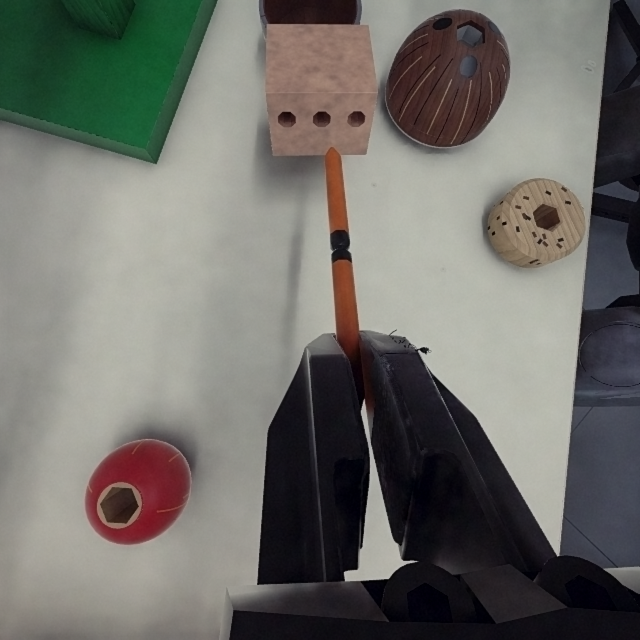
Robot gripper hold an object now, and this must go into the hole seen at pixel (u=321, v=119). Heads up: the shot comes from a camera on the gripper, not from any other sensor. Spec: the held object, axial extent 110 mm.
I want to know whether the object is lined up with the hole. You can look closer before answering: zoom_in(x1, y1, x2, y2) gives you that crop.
zoom_in(220, 60, 400, 240)
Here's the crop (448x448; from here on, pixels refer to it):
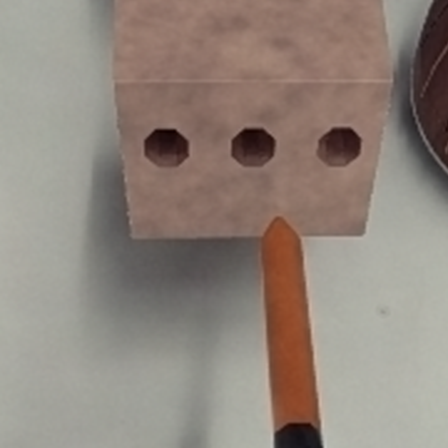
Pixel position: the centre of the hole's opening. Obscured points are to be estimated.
(253, 148)
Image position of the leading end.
(278, 223)
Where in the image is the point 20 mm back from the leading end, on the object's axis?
(285, 303)
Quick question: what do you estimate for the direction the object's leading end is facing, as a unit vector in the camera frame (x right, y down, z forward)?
[-0.03, -0.85, 0.52]
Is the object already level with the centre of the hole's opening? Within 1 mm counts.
no
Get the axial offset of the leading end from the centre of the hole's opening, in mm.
23.9
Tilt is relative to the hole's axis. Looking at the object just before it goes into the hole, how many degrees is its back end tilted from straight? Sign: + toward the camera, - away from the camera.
+9.7°
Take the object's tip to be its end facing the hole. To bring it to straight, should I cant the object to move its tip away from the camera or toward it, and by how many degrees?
Tip toward the camera, 9.7°
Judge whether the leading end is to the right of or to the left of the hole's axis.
right
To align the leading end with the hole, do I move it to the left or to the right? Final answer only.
left
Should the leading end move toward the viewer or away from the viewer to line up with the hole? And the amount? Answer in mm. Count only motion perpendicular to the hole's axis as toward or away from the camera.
5.1 mm away
